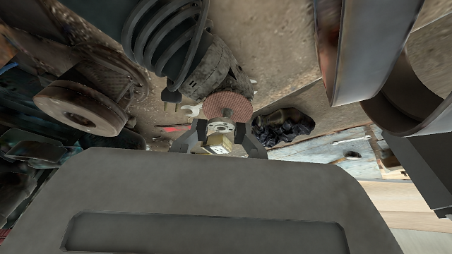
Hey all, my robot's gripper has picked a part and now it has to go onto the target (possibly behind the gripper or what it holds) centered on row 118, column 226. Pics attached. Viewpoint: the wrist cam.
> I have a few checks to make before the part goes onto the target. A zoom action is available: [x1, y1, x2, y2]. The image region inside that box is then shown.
[180, 70, 280, 170]
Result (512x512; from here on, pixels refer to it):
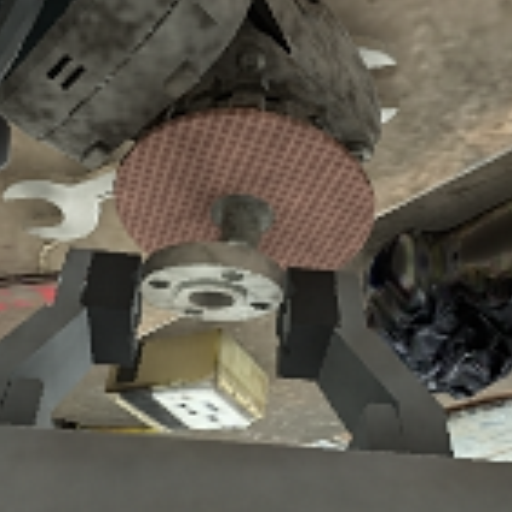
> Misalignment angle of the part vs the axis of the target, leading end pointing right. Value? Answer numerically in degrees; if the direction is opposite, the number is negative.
-3
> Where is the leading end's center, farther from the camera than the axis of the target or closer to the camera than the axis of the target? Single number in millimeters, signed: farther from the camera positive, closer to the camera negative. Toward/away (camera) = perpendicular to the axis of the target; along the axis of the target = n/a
-10
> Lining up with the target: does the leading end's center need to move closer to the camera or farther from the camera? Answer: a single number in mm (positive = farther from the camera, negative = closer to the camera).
10
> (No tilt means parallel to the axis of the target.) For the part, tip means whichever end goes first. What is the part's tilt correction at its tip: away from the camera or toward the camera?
The tip needs 12° away from the camera.
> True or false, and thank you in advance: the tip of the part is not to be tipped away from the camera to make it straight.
False
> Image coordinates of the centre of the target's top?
(238,250)
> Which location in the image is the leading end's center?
(213,273)
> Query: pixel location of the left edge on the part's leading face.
(142,268)
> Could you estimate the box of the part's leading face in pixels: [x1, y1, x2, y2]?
[142, 241, 284, 300]
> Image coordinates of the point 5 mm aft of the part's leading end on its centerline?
(211,295)
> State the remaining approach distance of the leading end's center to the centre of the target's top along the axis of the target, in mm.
15 mm
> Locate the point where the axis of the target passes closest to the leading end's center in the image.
(232,301)
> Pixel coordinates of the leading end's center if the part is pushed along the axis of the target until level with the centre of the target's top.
(221,221)
